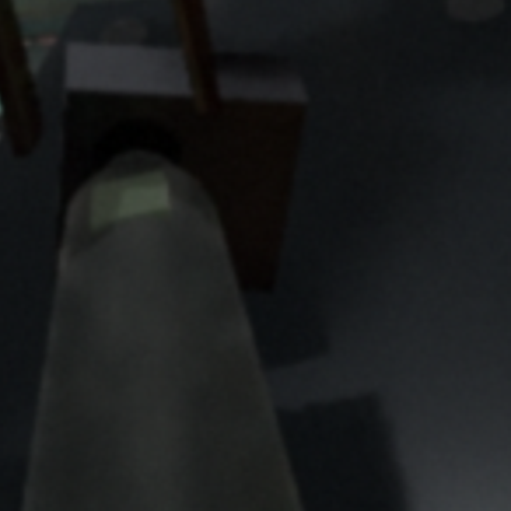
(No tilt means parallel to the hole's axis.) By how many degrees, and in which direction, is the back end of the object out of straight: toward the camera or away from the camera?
15.5°, toward the camera
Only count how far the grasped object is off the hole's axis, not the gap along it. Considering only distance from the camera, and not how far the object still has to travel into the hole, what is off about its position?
It is too close to the camera
